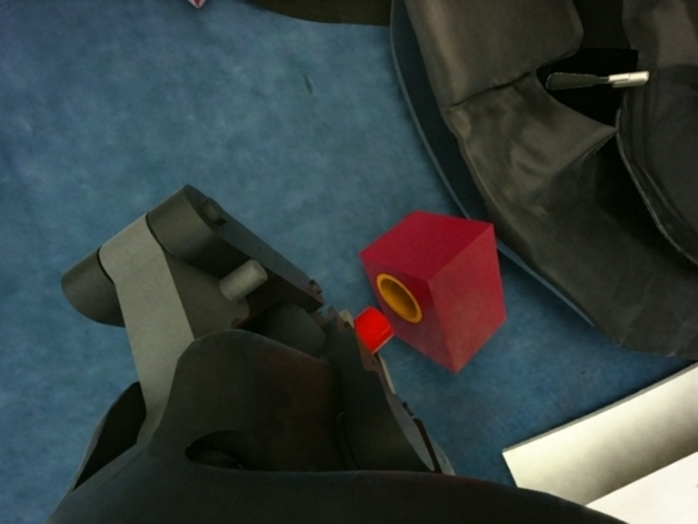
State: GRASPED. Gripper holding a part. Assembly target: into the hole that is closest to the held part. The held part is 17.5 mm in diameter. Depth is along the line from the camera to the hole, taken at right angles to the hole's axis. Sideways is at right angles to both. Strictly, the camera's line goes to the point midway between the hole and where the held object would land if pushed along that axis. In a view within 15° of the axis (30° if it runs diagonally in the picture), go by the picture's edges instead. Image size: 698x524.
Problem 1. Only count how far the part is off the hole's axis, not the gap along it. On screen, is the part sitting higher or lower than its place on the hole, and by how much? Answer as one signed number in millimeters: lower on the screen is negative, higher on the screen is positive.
-2.4 mm
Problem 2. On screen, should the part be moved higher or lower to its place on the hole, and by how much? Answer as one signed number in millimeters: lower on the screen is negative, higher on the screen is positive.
+2.4 mm
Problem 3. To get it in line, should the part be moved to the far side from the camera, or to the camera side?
To the camera side, 10.5 mm.
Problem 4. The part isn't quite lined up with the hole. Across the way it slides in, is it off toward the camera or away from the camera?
away
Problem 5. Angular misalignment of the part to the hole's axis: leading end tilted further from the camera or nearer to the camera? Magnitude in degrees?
nearer, 1 deg
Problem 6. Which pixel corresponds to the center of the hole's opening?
(398, 298)
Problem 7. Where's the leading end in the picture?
(380, 320)
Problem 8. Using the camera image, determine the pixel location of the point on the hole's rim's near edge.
(406, 291)
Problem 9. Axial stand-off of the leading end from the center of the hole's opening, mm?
9.7 mm
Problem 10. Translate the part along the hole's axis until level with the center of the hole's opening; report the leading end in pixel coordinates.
(395, 308)
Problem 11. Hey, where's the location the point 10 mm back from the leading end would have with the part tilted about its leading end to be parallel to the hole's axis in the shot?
(365, 334)
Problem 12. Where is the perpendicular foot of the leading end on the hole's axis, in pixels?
(383, 311)
